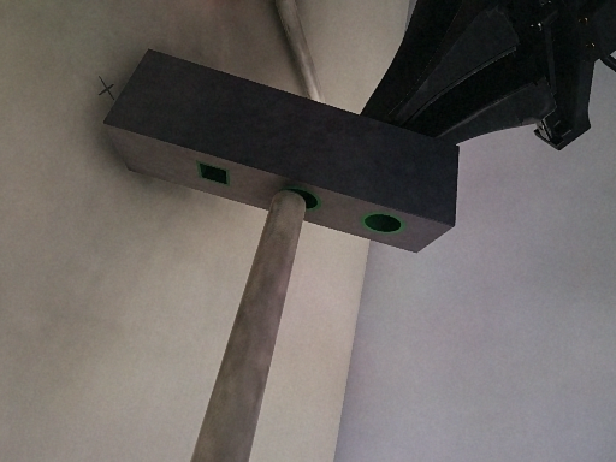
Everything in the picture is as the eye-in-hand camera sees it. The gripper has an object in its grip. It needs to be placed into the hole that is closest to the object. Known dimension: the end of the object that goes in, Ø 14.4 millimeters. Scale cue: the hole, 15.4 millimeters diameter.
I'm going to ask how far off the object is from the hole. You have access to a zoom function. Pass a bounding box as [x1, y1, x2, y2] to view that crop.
[220, 120, 390, 290]
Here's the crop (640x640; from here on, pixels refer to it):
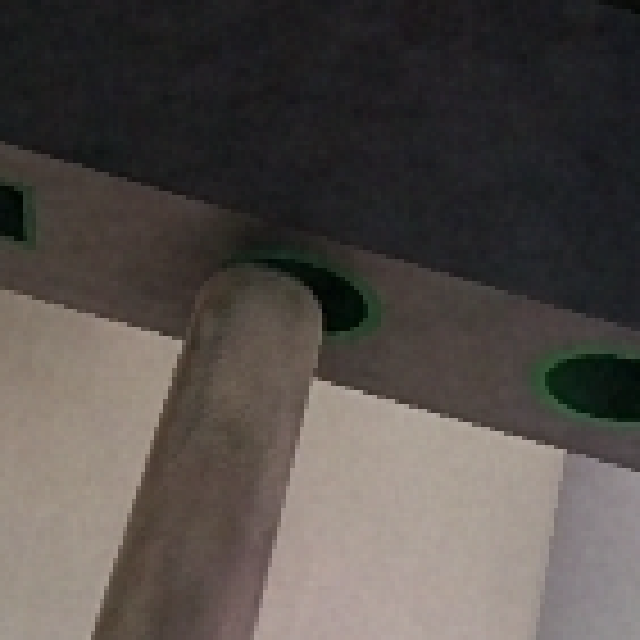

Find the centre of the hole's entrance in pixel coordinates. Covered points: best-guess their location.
(299, 297)

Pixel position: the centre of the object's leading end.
(264, 299)

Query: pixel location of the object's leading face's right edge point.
(323, 316)

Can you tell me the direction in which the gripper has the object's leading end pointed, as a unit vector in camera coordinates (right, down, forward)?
[0.16, -0.77, 0.62]

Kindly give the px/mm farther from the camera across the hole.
4.4

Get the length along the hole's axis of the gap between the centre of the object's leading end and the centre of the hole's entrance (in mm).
1.3 mm

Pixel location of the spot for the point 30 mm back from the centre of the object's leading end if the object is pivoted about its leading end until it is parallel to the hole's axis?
(193, 547)

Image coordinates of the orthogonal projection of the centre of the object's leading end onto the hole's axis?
(297, 307)

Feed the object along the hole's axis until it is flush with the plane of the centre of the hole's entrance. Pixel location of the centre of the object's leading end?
(267, 290)

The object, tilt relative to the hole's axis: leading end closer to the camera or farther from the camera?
Farther

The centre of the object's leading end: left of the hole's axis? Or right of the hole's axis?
Left

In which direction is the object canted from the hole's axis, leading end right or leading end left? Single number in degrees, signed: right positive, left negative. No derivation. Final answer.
-1
